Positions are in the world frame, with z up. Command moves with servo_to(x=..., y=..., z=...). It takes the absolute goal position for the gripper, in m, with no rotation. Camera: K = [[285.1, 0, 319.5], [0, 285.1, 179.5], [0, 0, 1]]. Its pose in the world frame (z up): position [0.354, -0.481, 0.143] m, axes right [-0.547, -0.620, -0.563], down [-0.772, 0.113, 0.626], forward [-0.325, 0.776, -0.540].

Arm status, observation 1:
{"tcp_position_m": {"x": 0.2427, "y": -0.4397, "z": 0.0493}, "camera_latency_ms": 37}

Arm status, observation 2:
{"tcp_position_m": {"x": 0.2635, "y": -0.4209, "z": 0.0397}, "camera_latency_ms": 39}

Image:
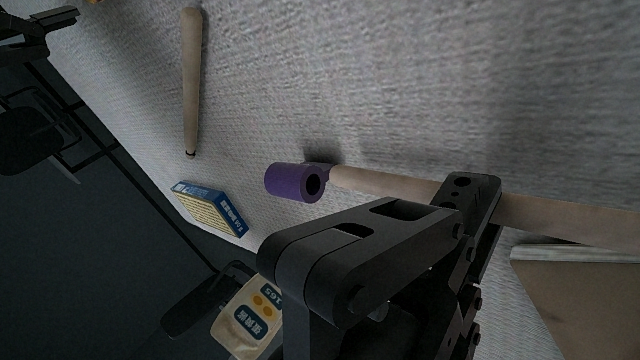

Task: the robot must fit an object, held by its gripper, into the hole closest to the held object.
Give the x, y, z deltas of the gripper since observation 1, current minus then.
{"x": 0.0208, "y": 0.0188, "z": -0.0096}

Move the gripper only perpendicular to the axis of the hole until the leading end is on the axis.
servo_to(x=0.2554, y=-0.4186, z=0.0446)
